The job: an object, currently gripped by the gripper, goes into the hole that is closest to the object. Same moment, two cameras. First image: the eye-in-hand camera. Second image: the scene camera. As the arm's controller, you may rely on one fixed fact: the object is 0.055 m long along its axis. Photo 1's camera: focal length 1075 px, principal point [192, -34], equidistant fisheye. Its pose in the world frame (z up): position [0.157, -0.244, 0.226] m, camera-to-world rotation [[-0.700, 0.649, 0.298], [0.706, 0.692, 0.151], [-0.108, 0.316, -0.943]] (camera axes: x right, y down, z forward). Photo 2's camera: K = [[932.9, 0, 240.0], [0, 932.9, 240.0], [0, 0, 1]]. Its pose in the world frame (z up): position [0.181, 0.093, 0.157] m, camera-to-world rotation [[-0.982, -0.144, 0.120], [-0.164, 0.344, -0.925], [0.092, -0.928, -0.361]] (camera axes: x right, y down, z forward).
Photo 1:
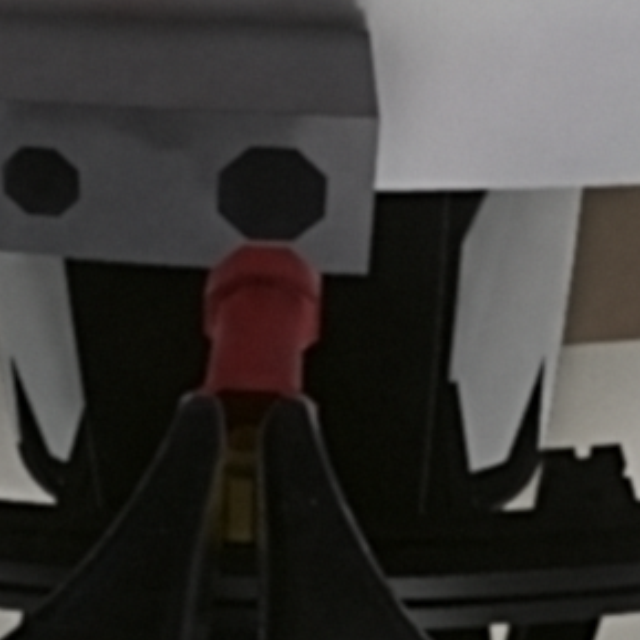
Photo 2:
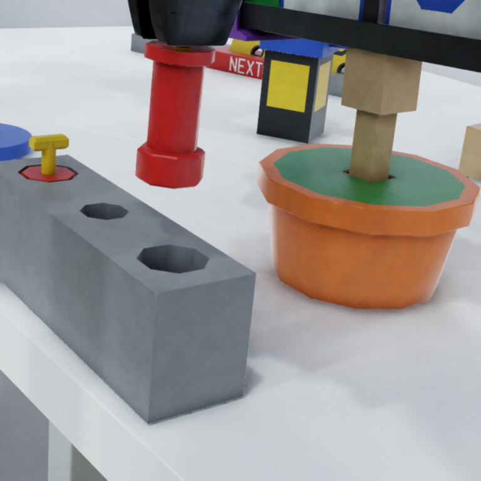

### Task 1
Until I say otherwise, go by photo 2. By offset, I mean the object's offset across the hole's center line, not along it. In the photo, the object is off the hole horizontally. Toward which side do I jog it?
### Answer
The right side
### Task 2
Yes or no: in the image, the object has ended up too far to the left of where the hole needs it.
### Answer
Yes
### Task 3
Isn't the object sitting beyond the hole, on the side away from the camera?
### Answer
No
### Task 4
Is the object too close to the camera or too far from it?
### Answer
Too close
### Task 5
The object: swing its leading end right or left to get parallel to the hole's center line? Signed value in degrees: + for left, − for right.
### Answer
-1
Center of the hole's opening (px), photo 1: [271, 195]
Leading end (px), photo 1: [264, 288]
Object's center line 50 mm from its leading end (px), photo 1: [242, 486]
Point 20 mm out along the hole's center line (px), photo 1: [266, 251]
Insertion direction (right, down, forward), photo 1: [0.11, -0.32, 0.94]
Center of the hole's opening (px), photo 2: [173, 258]
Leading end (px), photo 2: [169, 179]
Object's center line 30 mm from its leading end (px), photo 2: [177, 80]
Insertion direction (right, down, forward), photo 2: [-0.09, 0.93, 0.36]
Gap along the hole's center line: 26.3 mm
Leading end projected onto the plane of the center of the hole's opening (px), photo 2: [163, 260]
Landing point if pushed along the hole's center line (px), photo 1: [271, 210]
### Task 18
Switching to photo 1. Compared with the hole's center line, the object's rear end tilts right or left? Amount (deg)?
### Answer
0°
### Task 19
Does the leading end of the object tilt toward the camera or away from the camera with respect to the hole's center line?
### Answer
Away
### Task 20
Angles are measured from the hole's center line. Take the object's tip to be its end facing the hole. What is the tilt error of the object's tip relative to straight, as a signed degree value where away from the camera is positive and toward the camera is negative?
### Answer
+2°
